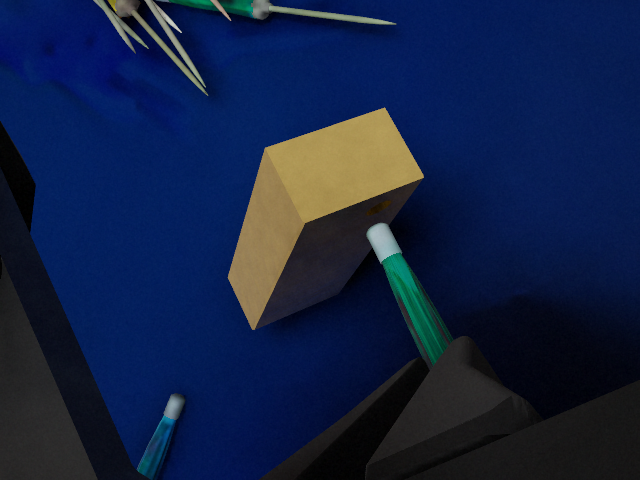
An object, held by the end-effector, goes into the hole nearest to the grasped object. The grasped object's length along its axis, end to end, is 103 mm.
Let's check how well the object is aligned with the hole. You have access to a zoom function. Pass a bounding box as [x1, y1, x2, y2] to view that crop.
[280, 160, 460, 340]
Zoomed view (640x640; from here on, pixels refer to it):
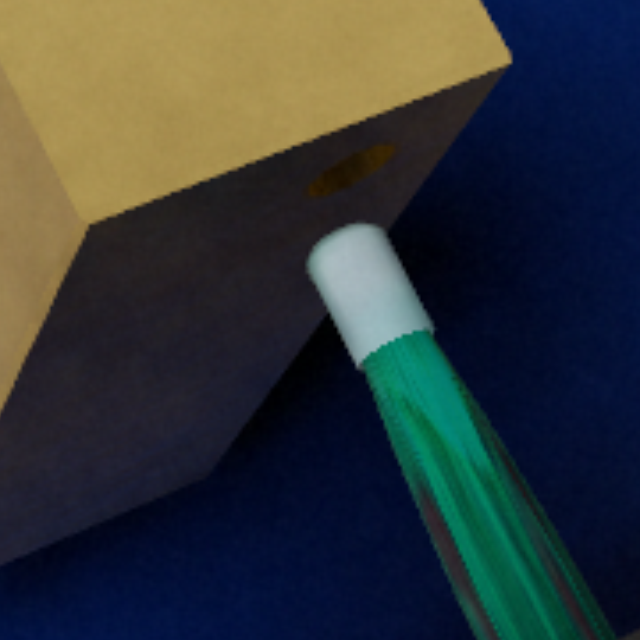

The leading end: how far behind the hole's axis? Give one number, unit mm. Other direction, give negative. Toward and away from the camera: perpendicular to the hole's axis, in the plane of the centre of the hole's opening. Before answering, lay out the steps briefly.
Leading end at (337, 235), hole at (350, 170)
Gap along the axis ≈ 5.9 mm
Pushed straight in, it lands at (295, 156)
Its miss has a component of 39.3 px toward the viewer
Scale that way ≈ 4.08 px/mm
Offset = 39.3 / 4.08 = 9.6 mm
So: -9.6

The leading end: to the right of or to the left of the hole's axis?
left

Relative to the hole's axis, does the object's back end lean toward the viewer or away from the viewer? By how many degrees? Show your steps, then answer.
If it were straight, the object would be seen about 76° from end-on
It's seen about 74° from end-on
Its back end leans 76 - 74 = 2° toward the viewer, so its leading end points away from the viewer
So: 2° toward
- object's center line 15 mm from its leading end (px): (444, 444)
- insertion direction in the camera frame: [-0.44, -0.86, 0.26]
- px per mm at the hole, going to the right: 15.0
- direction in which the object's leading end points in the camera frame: [-0.42, -0.86, 0.29]
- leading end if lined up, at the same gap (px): (391, 245)
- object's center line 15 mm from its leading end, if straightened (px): (449, 443)
